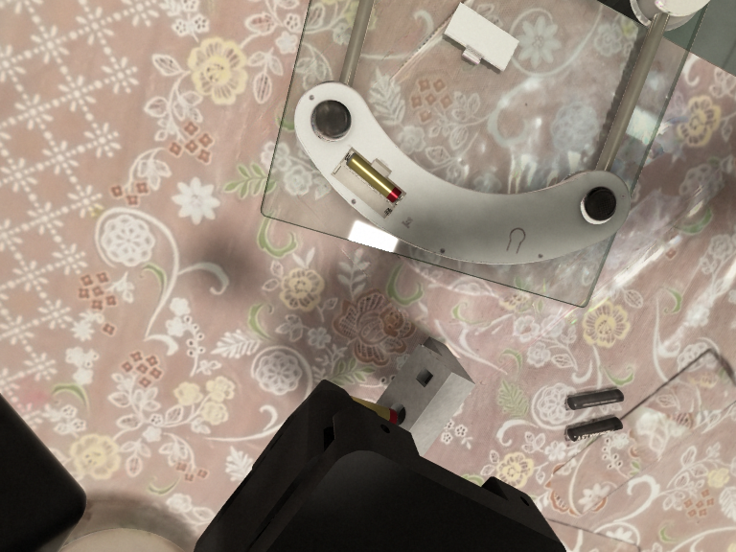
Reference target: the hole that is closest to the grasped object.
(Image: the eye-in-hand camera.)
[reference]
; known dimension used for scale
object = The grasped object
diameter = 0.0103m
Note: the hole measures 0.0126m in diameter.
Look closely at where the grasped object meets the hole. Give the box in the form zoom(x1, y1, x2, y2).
zoom(350, 360, 450, 460)
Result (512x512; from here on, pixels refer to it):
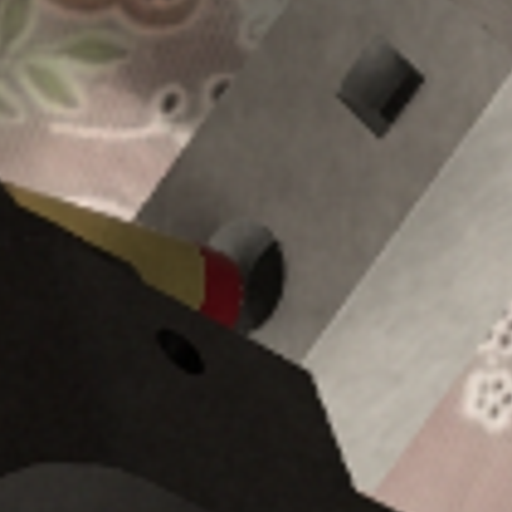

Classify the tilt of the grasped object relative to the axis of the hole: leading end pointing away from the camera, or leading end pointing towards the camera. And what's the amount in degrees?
Towards, 8 degrees

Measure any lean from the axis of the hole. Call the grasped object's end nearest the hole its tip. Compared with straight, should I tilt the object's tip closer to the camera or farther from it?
Farther from the camera.

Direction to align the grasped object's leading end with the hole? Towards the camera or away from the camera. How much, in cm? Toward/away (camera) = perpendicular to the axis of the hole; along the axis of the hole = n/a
0.0 cm

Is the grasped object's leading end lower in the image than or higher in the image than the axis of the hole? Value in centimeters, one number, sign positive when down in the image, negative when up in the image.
+0.3

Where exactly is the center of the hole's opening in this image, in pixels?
[240, 276]

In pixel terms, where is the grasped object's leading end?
[221, 300]

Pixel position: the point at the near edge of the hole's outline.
[284, 288]

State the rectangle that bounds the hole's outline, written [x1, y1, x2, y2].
[197, 219, 285, 335]

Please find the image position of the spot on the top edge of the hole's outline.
[253, 219]

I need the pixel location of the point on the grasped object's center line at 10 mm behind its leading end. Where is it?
[159, 282]

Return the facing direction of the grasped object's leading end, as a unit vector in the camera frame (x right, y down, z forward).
[0.73, 0.43, 0.53]

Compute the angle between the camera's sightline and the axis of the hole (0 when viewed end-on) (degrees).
37 degrees

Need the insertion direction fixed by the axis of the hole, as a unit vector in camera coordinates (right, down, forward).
[0.64, 0.44, 0.63]

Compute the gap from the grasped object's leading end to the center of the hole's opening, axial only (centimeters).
0.3 cm

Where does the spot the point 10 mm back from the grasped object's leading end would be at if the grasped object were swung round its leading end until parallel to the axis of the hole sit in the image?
[168, 285]

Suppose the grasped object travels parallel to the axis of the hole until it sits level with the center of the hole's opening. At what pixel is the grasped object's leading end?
[235, 304]
